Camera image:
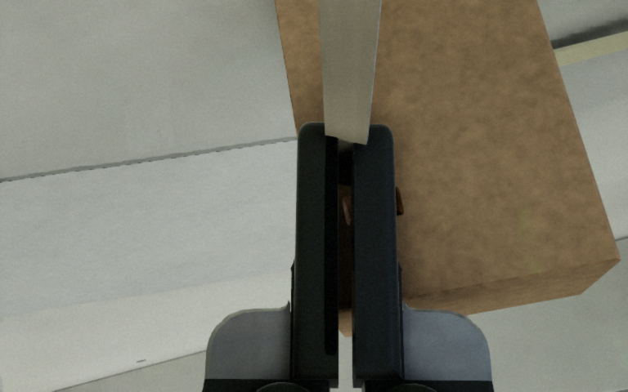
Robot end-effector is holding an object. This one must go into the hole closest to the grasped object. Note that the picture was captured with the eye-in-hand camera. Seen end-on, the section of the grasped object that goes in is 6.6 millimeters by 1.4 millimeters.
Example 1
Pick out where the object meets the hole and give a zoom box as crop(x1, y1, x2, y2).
crop(260, 100, 440, 280)
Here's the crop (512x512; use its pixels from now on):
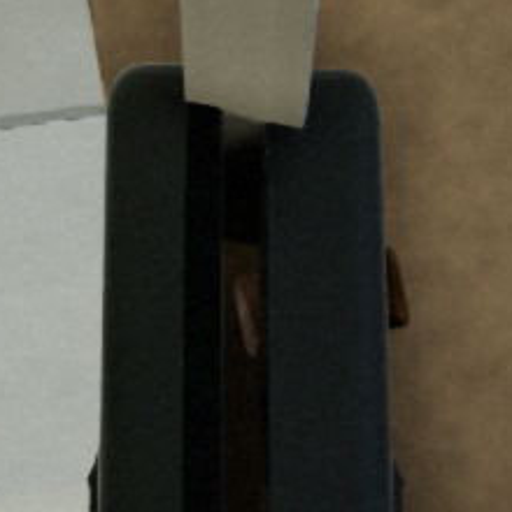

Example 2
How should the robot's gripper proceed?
Swing the object's back end 6 degrees left, pivoting on its leading end. Turn it 22 degrees counterclockwise, as seen from its back end. Shift the object 3.8 mm right and 4.2 mm toward the camera. Then guide it straight in.

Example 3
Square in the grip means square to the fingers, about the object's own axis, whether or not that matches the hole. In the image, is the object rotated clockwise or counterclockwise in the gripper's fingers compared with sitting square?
clockwise

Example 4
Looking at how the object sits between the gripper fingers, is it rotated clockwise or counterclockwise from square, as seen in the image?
Clockwise

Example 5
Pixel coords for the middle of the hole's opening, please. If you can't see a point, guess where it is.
[320, 301]

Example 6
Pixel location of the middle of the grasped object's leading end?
[243, 234]

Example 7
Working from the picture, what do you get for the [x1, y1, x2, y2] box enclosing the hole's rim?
[232, 245, 411, 357]

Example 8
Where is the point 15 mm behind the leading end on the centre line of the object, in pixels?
[245, 146]

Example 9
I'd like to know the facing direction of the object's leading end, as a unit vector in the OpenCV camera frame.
[0.03, 0.32, 0.95]

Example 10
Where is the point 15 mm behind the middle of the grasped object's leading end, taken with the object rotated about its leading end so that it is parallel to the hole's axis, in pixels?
[215, 146]

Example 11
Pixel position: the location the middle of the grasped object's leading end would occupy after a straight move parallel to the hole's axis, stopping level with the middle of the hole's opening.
[250, 258]

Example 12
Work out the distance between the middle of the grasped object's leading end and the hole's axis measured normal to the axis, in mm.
5.6 mm
